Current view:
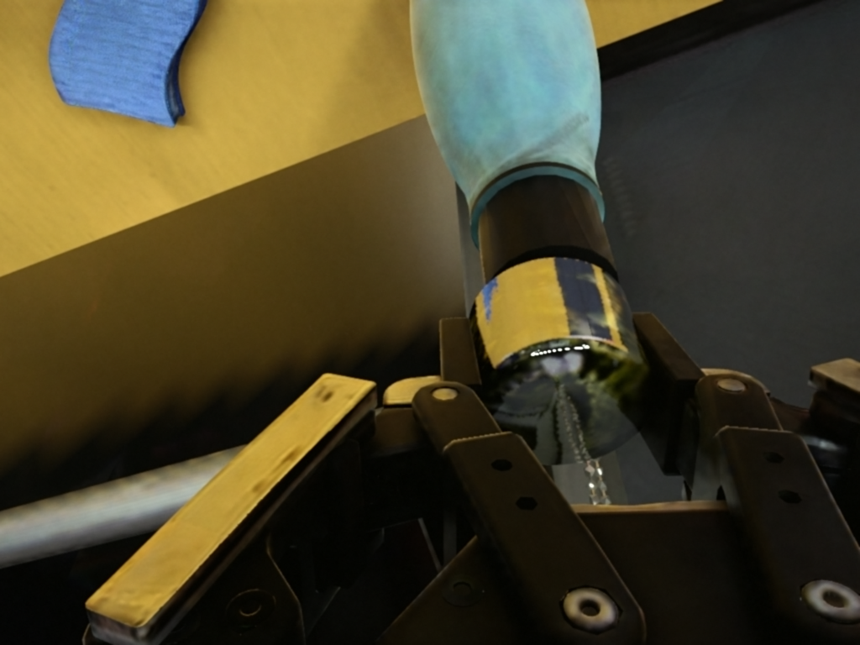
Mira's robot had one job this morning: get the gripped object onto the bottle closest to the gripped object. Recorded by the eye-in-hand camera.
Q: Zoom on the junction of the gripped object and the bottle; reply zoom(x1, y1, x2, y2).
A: zoom(450, 170, 750, 470)
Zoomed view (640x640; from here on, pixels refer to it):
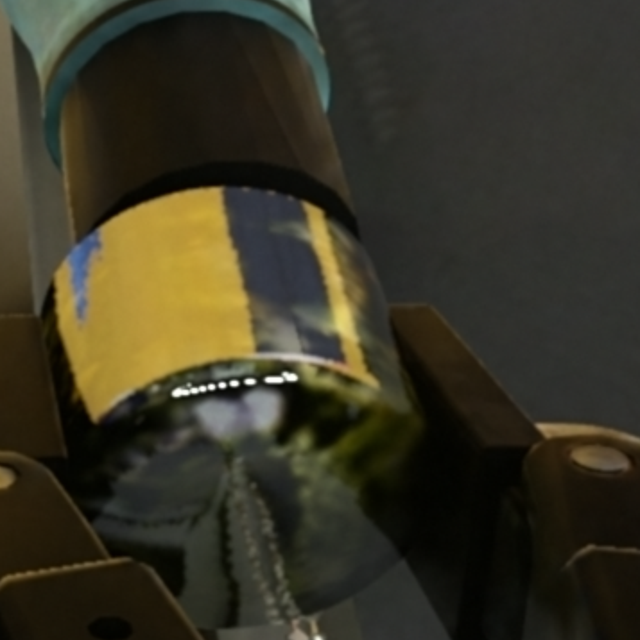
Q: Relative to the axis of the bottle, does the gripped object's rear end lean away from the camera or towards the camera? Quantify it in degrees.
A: towards, 7°
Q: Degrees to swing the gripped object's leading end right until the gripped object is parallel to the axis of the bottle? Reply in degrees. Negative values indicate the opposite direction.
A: 0
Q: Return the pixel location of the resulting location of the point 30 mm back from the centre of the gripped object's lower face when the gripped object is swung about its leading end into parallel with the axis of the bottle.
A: (249, 539)
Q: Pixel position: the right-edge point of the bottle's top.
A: (363, 239)
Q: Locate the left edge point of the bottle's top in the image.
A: (77, 296)
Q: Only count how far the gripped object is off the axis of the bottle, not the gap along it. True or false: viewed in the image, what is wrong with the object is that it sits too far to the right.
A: False
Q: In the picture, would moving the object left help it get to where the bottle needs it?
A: No
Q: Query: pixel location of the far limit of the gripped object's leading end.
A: (231, 439)
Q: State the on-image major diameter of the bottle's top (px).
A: 288 px
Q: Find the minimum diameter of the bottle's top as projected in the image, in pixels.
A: 196 px
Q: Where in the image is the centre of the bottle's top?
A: (217, 268)
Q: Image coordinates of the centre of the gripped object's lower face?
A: (207, 323)
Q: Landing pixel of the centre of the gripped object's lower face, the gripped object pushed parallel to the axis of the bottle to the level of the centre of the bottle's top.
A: (198, 274)
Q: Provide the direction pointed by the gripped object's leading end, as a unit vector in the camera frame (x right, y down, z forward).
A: [0.01, -0.65, 0.76]
